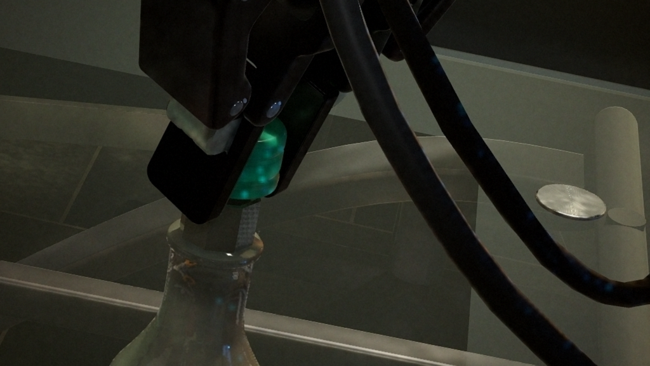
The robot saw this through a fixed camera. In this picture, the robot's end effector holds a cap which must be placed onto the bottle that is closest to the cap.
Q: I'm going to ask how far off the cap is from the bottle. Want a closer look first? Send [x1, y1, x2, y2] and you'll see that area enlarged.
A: [160, 110, 310, 260]
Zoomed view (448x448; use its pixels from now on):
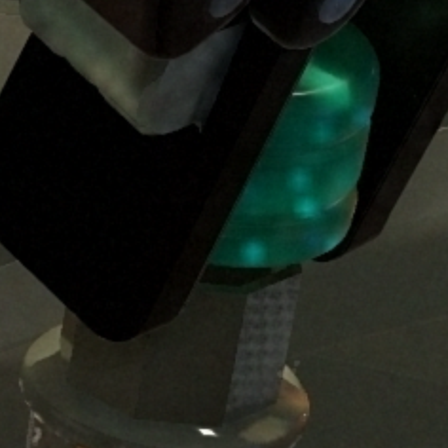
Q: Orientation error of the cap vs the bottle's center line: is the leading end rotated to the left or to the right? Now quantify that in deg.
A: 1° left
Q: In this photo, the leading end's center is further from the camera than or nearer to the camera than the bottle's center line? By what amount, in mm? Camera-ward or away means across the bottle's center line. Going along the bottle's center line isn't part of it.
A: 3.3 mm nearer
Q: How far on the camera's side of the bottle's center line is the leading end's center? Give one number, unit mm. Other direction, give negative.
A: 3.3
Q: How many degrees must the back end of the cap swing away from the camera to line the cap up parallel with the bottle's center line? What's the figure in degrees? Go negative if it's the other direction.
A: 1
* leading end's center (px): (207, 200)
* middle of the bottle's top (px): (192, 240)
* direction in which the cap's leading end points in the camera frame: [-0.20, 0.88, 0.44]
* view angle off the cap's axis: 64°
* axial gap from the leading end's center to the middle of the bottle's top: 5.7 mm
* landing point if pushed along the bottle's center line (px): (197, 257)
